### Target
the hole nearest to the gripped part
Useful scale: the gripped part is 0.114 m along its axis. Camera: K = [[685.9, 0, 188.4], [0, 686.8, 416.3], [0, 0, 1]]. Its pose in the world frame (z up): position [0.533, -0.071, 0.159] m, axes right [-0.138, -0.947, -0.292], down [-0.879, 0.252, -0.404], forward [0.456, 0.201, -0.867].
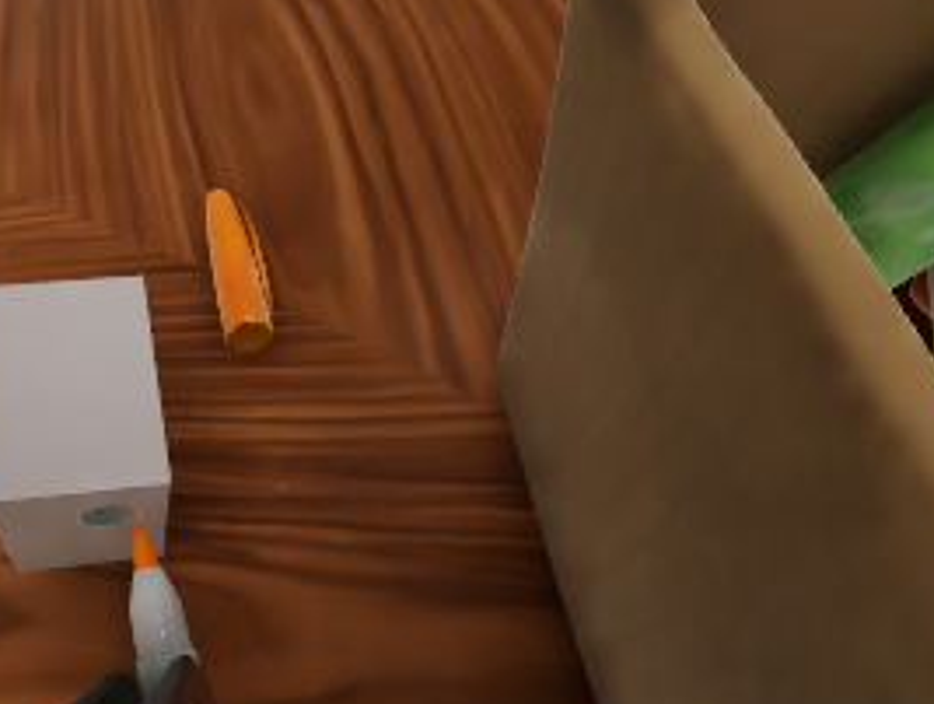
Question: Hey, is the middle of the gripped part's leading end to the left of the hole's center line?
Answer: No

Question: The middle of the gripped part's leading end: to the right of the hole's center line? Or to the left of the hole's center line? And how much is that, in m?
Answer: 0.005 m right

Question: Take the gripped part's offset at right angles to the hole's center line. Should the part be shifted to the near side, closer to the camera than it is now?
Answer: No

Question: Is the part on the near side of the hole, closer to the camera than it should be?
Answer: Yes

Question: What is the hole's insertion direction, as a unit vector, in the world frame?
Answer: [1.00, 0.00, 0.00]

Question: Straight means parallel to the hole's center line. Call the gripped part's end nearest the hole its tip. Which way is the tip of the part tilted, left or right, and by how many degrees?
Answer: Left, 6 degrees

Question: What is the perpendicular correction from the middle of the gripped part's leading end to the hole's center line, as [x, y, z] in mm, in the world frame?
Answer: [0.0, 6.5, -1.7]

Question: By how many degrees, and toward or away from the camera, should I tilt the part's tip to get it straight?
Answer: 14 degrees, away from the camera.

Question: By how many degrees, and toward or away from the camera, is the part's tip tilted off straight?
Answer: 14 degrees, toward the camera.

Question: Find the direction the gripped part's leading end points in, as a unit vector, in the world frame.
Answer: [0.97, 0.01, 0.25]

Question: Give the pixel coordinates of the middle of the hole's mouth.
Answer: (109, 516)

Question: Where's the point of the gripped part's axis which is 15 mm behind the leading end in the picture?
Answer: (152, 597)

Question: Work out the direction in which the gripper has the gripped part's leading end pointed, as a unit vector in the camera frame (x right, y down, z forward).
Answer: [-0.22, -0.95, 0.22]

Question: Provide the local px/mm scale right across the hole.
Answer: 5.0

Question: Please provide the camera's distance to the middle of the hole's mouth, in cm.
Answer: 14.2 cm

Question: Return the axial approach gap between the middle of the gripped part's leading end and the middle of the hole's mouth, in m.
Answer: 0.003

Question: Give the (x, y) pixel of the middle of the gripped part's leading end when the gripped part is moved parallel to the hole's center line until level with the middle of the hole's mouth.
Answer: (135, 506)

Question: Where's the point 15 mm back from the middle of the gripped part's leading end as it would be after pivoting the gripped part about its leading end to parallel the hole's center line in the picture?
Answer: (145, 597)

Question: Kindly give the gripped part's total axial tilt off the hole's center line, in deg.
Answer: 15
